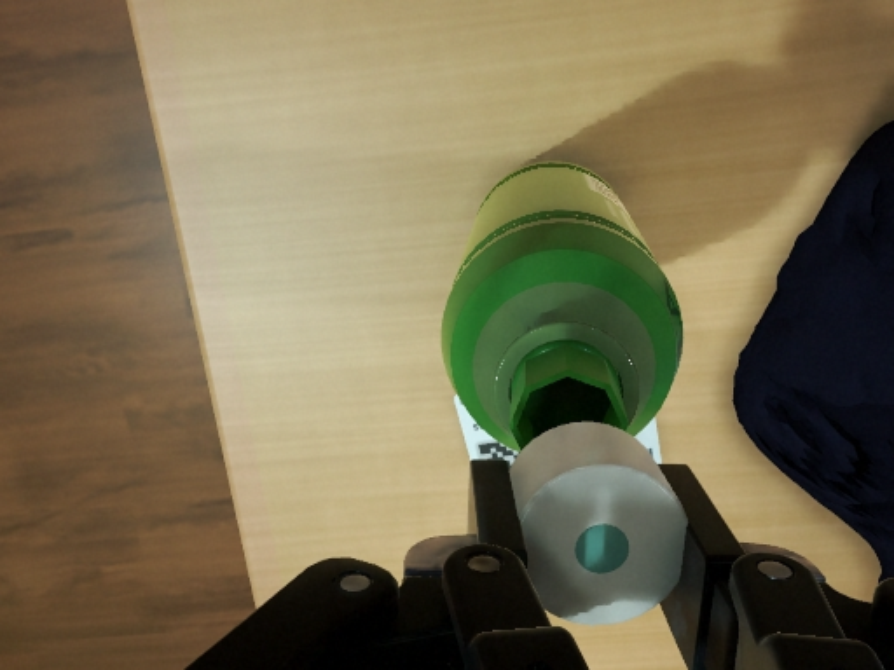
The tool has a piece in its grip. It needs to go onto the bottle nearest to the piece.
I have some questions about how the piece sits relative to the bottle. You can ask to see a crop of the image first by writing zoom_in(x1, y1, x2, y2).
zoom_in(410, 210, 740, 540)
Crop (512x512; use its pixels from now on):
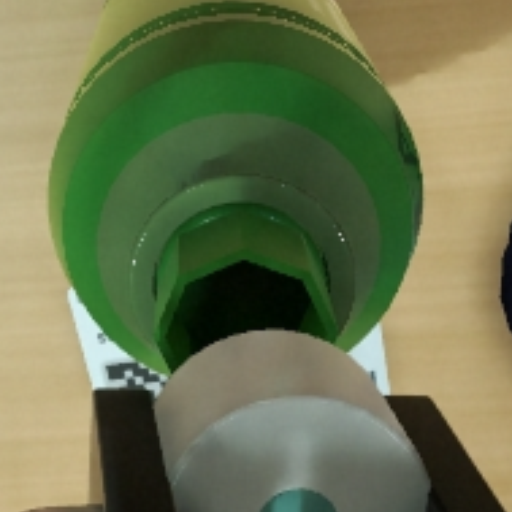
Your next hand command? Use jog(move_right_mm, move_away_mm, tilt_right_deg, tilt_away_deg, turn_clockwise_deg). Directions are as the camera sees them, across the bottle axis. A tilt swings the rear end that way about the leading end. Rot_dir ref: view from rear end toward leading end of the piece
jog(-1.2, -5.1, -6, 2, 0)
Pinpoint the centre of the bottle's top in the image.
(245, 335)
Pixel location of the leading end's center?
(266, 443)
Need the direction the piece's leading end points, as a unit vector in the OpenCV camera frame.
[-0.02, -0.26, 0.96]
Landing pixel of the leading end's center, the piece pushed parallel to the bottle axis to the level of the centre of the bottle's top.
(257, 369)
